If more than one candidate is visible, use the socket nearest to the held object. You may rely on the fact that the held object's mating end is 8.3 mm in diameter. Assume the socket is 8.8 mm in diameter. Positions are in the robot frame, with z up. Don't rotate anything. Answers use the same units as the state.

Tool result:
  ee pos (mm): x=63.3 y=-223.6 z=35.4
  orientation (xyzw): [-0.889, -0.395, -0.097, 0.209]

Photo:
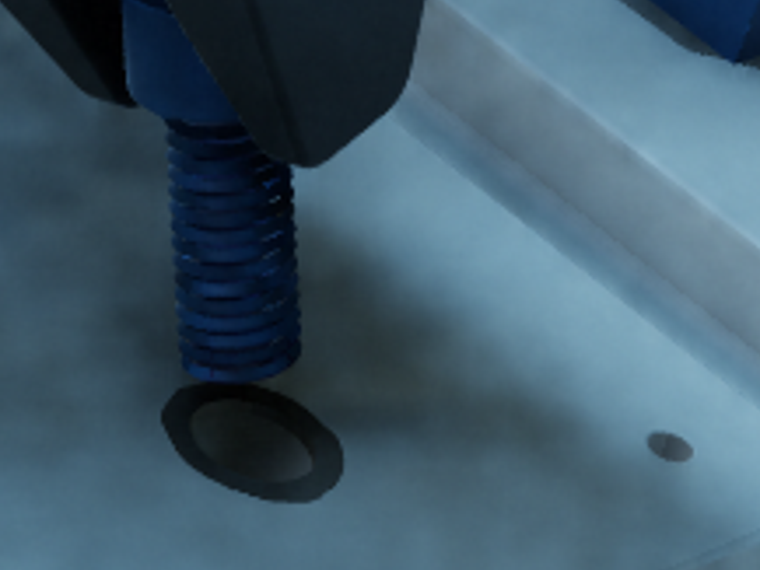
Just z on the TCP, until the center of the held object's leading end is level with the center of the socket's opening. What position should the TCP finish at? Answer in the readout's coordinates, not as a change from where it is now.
x=63.3 y=-223.6 z=32.1
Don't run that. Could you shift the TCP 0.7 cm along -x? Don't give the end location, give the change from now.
x=-7.0 y=0.0 z=0.0
